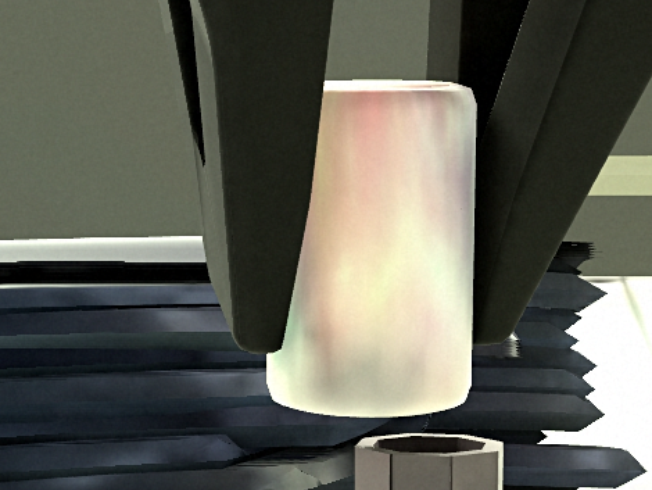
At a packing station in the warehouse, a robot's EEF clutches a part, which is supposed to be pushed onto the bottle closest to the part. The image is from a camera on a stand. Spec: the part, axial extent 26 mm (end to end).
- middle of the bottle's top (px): [429, 444]
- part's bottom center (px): [368, 400]
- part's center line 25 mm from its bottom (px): [371, 96]
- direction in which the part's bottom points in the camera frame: [0.01, 0.98, 0.19]
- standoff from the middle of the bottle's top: 4 mm
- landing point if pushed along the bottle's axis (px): [368, 448]
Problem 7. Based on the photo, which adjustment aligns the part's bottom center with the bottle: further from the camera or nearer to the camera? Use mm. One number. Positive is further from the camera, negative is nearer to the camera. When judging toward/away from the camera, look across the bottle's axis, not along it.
3
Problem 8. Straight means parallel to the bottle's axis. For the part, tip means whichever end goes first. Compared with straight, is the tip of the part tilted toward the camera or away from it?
The tip is tilted 3° away from the camera.
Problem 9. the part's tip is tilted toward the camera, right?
no
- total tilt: 3°
